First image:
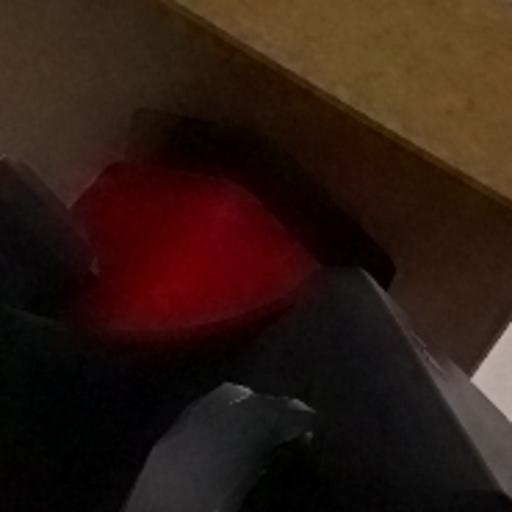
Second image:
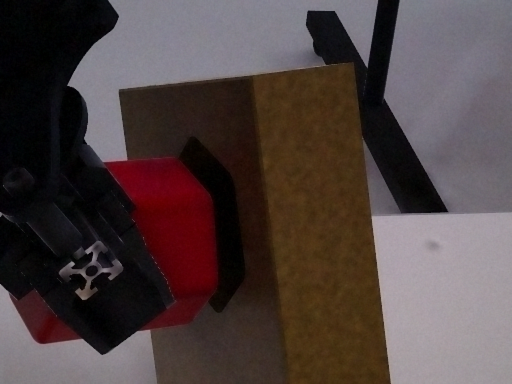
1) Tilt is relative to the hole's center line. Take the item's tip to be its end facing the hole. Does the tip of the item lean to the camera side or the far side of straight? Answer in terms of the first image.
It leans to the far side, by 4.6°.
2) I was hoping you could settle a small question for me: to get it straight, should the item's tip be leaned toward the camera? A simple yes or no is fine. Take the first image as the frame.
Yes
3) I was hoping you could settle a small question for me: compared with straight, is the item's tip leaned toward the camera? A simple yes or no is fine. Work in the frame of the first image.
No
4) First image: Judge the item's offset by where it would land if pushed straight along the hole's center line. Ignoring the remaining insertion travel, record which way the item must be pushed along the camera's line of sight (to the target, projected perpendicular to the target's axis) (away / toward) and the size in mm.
Toward, 3.1 mm
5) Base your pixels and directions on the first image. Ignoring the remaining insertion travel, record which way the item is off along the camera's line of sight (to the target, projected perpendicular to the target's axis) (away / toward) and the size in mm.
Away, 3.1 mm
